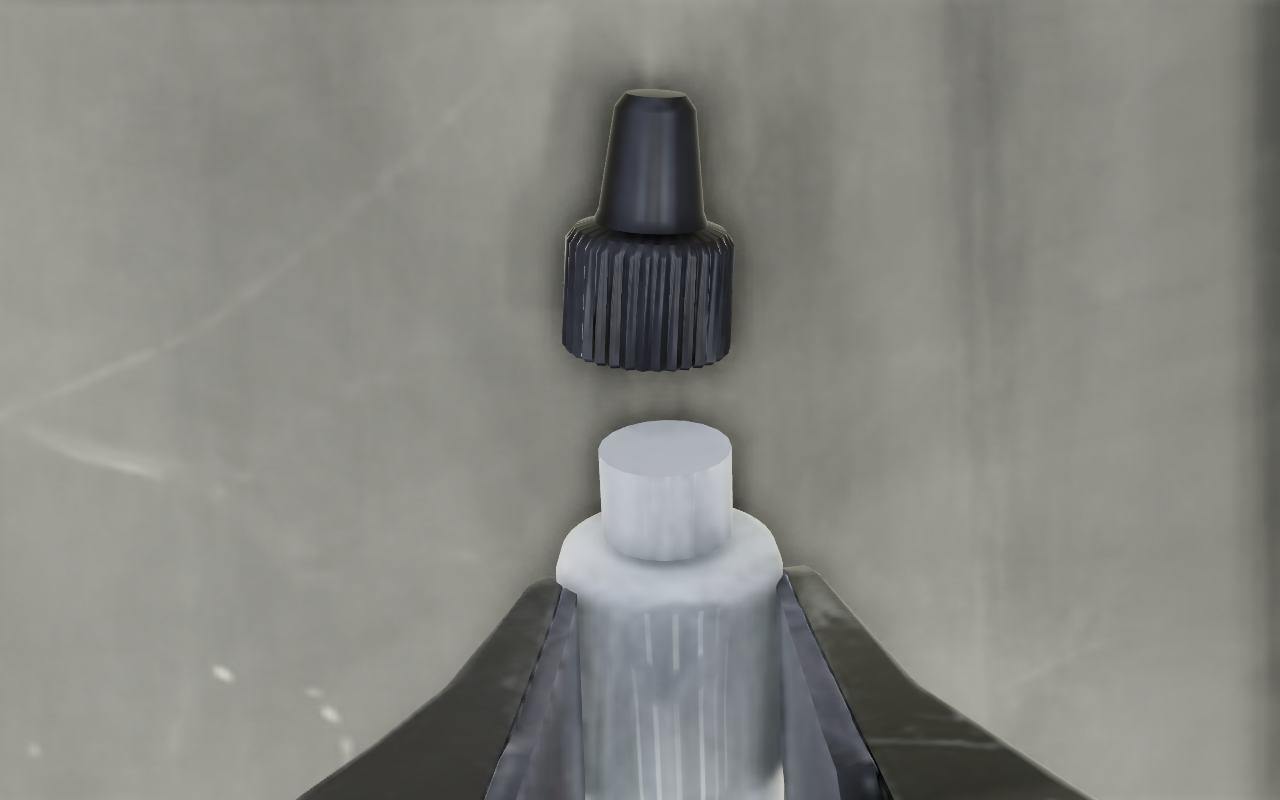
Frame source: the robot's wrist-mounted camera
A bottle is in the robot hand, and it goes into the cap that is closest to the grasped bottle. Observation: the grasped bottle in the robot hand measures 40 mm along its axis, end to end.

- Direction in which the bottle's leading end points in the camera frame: [-0.04, -0.92, -0.40]
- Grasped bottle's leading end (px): x=664, y=447
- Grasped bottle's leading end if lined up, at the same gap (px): x=643, y=410

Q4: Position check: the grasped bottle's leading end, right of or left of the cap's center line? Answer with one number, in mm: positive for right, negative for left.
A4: 2.2

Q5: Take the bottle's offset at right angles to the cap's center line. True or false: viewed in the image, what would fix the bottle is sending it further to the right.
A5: False
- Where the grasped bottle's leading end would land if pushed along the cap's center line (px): x=668, y=382

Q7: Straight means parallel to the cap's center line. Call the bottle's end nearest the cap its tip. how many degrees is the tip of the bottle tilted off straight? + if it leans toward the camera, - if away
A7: +5°

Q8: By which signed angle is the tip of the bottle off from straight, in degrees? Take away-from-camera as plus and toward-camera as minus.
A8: -5°

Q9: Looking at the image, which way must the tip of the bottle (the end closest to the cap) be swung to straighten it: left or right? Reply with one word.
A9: right

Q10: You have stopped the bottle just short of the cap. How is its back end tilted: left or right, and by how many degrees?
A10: Right, 4°
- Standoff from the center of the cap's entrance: 6.1 mm
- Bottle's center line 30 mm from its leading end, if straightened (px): x=650, y=741
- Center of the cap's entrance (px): x=645, y=348

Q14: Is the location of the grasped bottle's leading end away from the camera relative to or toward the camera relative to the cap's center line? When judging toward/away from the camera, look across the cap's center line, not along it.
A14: Toward

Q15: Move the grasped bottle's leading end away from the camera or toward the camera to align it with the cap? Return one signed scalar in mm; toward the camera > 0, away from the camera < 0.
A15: -9.7
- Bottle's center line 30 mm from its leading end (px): x=674, y=727
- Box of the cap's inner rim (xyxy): [578, 329, 713, 369]
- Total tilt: 6 degrees
